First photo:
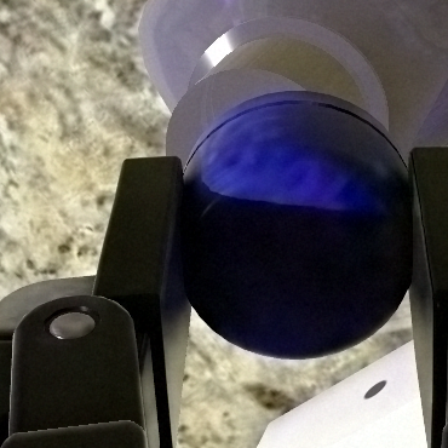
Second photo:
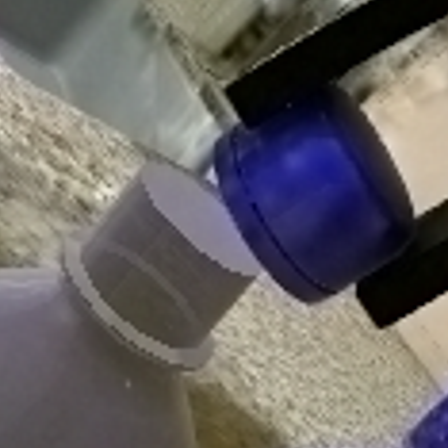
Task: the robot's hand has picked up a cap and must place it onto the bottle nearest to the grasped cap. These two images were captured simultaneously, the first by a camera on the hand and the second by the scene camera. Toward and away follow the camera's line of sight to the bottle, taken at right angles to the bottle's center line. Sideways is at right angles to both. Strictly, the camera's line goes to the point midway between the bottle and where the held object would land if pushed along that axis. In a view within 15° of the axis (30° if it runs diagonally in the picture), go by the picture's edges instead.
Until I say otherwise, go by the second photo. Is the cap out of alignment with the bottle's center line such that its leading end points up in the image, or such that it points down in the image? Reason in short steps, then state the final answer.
Leading end at [271, 218]
10 mm back along its center line: [324, 185]
If it were straight, that would be at [314, 171]
The difference has a component of 15.9 px down in the image
At about 6.41 px/mm, that's 15.9 / 6.41 = 2.5 mm
Its back end leans asin(2.5 / 10) = 14° that way, so its leading end points up in the image
Answer: up

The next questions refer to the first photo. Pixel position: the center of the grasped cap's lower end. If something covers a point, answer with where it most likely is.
[295, 195]

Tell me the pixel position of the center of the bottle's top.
[252, 157]

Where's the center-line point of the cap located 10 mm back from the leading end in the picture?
[294, 232]

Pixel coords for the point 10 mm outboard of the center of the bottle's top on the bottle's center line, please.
[231, 183]

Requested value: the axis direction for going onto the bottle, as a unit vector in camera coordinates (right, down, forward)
[0.33, -0.41, 0.85]

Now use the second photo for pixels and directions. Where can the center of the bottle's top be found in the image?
[203, 217]

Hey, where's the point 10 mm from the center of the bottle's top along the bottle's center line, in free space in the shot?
[244, 170]

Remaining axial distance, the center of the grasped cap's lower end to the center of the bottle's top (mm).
7.7 mm

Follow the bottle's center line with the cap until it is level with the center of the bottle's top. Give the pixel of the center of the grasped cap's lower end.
[239, 254]

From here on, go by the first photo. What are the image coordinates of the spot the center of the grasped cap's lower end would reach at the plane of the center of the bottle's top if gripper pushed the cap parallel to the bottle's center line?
[309, 174]

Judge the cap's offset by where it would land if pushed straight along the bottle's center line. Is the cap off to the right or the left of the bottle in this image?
The right

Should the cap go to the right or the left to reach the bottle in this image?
The left
